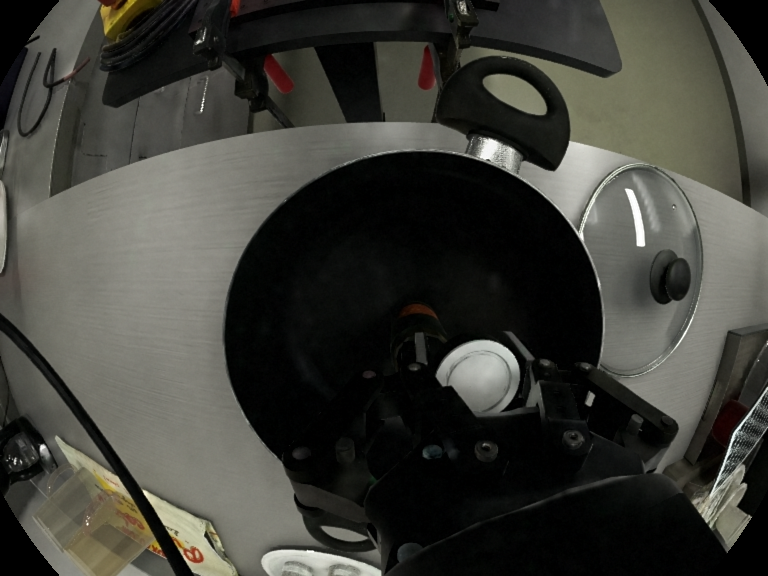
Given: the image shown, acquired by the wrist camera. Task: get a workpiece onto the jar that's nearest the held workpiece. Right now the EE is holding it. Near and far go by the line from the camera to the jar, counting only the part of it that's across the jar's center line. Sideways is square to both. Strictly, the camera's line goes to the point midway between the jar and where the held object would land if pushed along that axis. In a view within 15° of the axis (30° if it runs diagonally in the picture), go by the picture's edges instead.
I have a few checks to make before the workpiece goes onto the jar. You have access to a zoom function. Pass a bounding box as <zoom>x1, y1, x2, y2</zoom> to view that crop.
<zoom>320, 210, 560, 450</zoom>
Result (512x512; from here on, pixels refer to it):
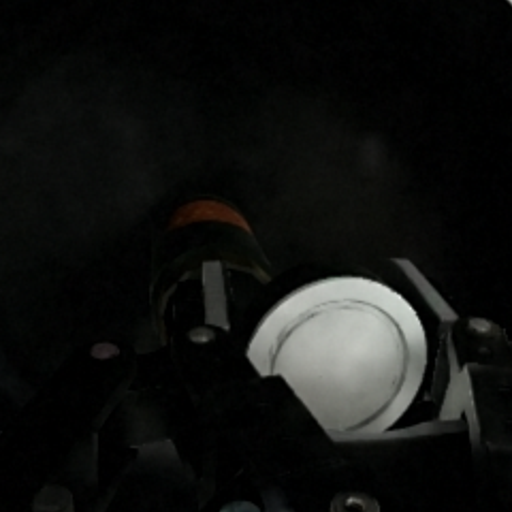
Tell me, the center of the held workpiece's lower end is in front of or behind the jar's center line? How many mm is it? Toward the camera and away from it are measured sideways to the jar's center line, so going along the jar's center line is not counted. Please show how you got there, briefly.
Leading end at [321, 344], jar at [220, 323]
Gap along the axis ≈ 35.8 mm
Pushed straight on, it lands at [291, 290]
Its miss has a component of 4.6 px toward the viewer
Scale that way ≈ 3.25 px/mm
Offset = 4.6 / 3.25 = 1.4 mm
Final answer: in front, 1.4 mm
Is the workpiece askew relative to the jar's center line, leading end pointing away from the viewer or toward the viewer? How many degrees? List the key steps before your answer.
Leading end at [321, 344]
10 mm back along its center line: [332, 362]
If it were straight, that would be at [332, 364]
The difference has a component of 2.2 px toward the viewer
At about 3.96 px/mm, that's 2.2 / 3.96 = 0.6 mm
Its rear end leans asin(0.6 / 10) = 3° that way, so its leading end points away from the viewer
Final answer: away, 3°
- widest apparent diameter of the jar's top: 128 px
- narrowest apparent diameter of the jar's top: 114 px
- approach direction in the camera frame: [0.03, -0.16, 0.99]
